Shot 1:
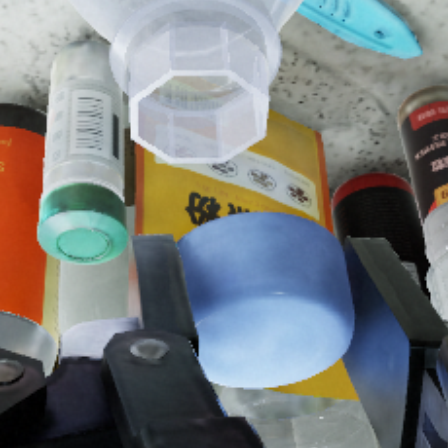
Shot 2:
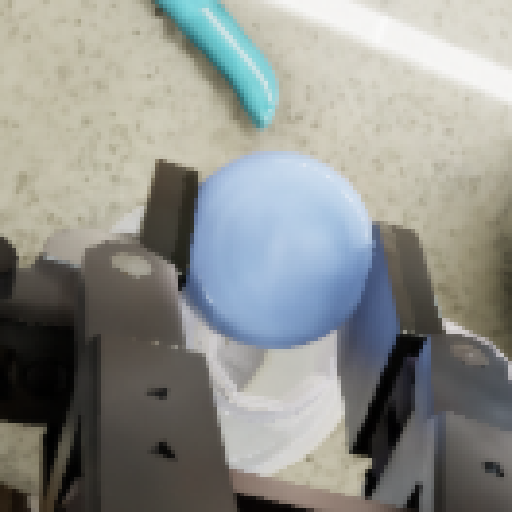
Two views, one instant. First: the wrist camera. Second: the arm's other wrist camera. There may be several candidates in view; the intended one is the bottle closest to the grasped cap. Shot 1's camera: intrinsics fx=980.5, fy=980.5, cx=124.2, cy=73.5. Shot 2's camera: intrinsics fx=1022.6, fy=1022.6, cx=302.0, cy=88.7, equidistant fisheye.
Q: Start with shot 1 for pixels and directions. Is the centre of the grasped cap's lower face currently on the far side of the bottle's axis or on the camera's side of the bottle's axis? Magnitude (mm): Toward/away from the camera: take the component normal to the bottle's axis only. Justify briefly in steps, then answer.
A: Leading end at [252, 268], bottle at [198, 118]
Gap along the axis ≈ 22.1 mm
Pushed straight on, it lands at [242, 171]
Its miss has a component of 55.4 px away from the camera
Scale that way ≈ 3.52 px/mm
Offset = 55.4 / 3.52 = 15.7 mm
Answer: 15.7 mm to the far side
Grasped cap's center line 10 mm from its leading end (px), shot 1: [259, 317]
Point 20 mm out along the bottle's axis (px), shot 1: [204, 206]
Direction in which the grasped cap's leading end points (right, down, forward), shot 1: [-0.02, -0.68, 0.73]
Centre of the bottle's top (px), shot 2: [276, 344]
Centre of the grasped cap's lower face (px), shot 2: [265, 252]
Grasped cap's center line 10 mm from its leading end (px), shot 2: [274, 250]
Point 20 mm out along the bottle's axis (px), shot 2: [298, 348]
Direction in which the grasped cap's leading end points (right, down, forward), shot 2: [-0.18, 0.19, 0.97]
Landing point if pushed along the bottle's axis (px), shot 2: [245, 258]
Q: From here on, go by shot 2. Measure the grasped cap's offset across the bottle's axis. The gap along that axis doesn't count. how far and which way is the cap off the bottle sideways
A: 6.0 mm left
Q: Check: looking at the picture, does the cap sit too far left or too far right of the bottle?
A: Too far left
